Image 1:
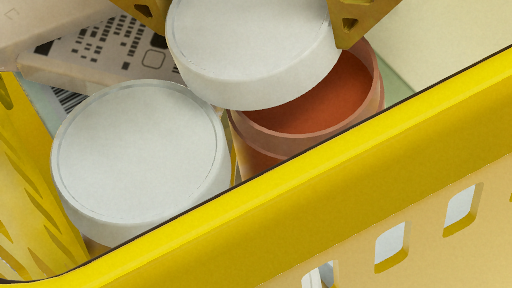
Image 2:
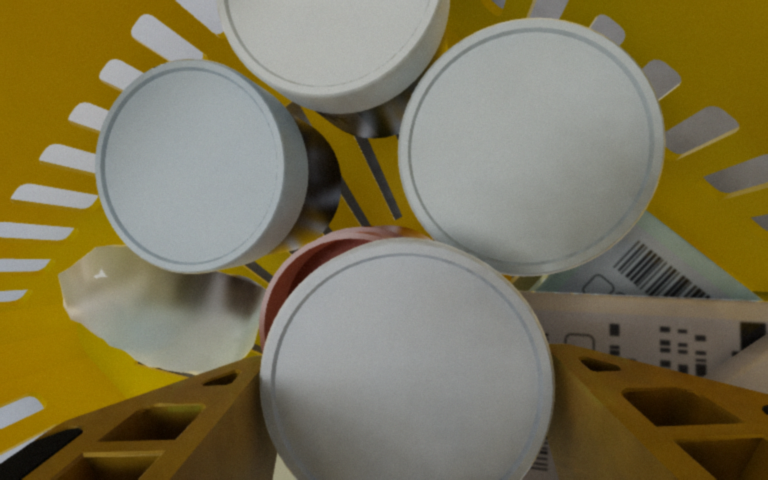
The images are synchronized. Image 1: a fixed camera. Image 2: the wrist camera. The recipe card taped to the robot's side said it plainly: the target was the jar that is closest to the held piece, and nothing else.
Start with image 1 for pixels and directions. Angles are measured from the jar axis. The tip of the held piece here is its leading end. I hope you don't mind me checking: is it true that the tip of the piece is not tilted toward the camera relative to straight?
No
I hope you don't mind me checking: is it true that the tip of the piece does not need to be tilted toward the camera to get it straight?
Yes
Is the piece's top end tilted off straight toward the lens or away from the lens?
Away from the lens, 3 degrees.
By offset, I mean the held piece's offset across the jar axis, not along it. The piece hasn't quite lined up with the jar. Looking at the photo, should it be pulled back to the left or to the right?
It should be pulled back to the right.
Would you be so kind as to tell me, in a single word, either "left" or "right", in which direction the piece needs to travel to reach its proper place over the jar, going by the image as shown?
right
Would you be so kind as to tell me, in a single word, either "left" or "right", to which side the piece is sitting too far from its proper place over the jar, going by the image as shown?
left
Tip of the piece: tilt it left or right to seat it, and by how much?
Left by 7°
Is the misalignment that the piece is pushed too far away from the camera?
Yes
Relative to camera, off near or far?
Far
